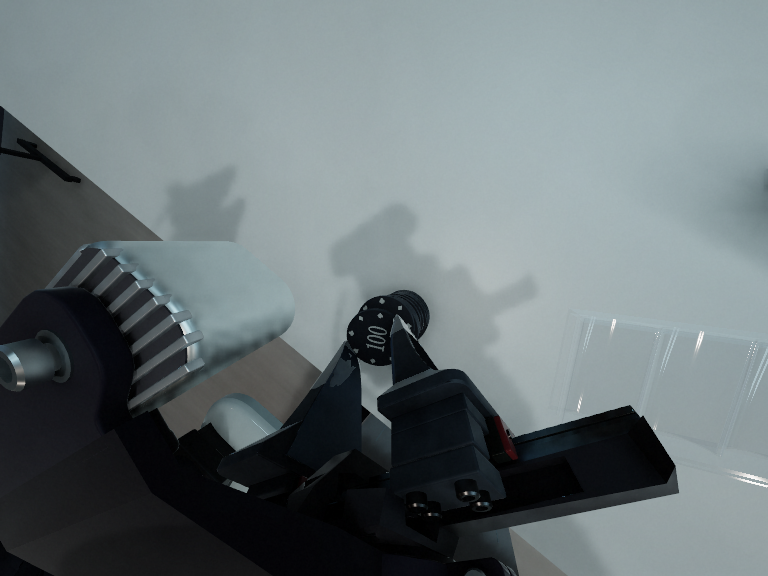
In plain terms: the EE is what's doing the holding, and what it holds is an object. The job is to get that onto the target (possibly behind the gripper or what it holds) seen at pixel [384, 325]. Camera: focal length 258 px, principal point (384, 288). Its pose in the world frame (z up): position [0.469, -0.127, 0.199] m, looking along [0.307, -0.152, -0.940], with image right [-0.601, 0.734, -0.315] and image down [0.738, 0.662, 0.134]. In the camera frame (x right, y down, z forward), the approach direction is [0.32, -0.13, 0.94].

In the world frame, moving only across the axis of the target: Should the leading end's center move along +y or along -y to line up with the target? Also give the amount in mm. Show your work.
Move right ≈ 2.7 mm, along [-0.63, 0.77, 0.00]
Move down in the image ≈ -5.9 mm, along [0.77, 0.63, 0.00]
y: 2.7 × 0.77 + -5.9 × 0.63 = -1.6 mm
Answer: -y, 1.6 mm
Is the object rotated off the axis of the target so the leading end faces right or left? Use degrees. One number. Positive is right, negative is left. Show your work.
Leading end at (377, 336)
10 mm back along its center line: (373, 344)
If it were straight, that would be at (371, 342)
The difference has a component of 2.0 px right
At about 1.6 px/mm, that's 2.0 / 1.6 = 1.2 mm
Its rear end leans asin(1.2 / 10) = 7° that way, so its leading end points left
Answer: -7
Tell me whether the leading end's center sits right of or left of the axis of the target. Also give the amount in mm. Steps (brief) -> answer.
Leading end at (377, 336), target at (384, 325)
Gap along the axis ≈ 4.9 mm
Pushed straight on, it lands at (380, 334)
Its miss has a component of 4.1 px left
Scale that way ≈ 1.49 px/mm
Offset = 4.1 / 1.49 = 2.8 mm
Answer: Left, 2.8 mm
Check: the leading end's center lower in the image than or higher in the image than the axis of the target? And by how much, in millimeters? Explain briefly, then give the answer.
Leading end at (377, 336), target at (384, 325)
Gap along the axis ≈ 4.9 mm
Pushed straight on, it lands at (380, 334)
Its miss has a component of 8.9 px down in the image
Scale that way ≈ 1.51 px/mm
Offset = 8.9 / 1.51 = 5.9 mm
Answer: Lower, 5.9 mm
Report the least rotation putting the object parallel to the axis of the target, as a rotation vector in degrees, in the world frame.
[12, -3, 0]
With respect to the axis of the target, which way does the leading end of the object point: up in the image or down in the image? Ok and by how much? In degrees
Up, 10°
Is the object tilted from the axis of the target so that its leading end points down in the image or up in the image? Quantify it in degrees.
Up, 10°
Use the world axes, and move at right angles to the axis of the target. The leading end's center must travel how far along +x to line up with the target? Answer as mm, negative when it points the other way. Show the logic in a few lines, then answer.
Move right ≈ 2.7 mm, along [-0.63, 0.77, 0.00]
Move down in the image ≈ -5.9 mm, along [0.77, 0.63, 0.00]
x: 2.7 × -0.63 + -5.9 × 0.77 = -6.2 mm
Answer: -6.2
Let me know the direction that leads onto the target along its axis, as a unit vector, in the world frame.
[0.00, 0.00, -1.00]
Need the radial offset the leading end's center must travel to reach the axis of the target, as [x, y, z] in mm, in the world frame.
[-6.3, -1.6, 0.0]
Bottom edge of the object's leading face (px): (378, 363)
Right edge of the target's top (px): (414, 328)
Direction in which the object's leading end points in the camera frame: [0.19, -0.31, 0.93]
